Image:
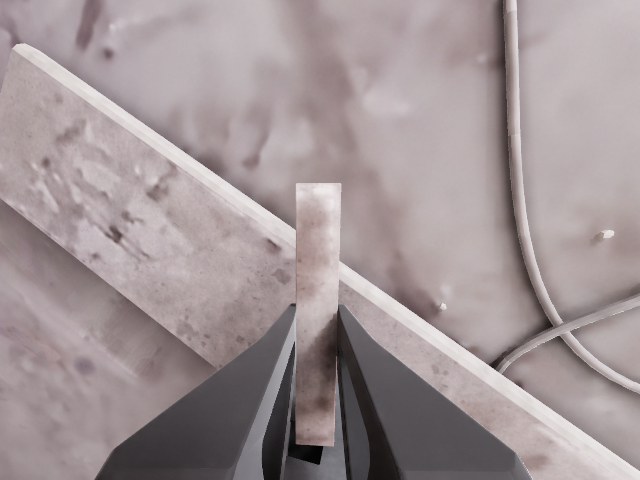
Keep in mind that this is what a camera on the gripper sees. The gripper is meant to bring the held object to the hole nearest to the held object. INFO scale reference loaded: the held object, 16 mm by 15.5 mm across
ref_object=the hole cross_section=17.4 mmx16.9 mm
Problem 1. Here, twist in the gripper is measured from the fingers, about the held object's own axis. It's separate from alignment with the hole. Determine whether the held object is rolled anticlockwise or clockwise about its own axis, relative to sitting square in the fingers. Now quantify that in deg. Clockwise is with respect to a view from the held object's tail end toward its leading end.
Clockwise, 2°
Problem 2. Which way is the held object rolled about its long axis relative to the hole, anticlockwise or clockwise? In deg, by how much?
Anticlockwise, 9°
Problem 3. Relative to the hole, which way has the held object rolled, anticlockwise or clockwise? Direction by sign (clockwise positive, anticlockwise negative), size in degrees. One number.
-9
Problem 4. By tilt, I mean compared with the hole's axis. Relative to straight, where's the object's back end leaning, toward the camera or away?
It's leaning away from the camera.
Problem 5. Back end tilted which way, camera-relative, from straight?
Away from the camera.
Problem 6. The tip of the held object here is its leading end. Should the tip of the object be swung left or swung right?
It should be swung left.
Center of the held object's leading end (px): [315, 430]
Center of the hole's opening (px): [304, 440]
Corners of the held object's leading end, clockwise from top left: [299, 415], [333, 417], [334, 447], [295, 445]
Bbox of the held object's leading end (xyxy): [295, 415, 334, 447]
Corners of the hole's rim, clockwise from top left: [291, 420], [326, 429], [319, 465], [279, 453]
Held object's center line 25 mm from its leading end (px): [316, 379]
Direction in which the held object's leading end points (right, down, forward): [-0.02, 0.99, 0.17]
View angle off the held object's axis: 46°
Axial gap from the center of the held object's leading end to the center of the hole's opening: 6 mm
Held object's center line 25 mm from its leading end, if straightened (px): [321, 382]
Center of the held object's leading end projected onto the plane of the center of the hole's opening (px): [314, 441]
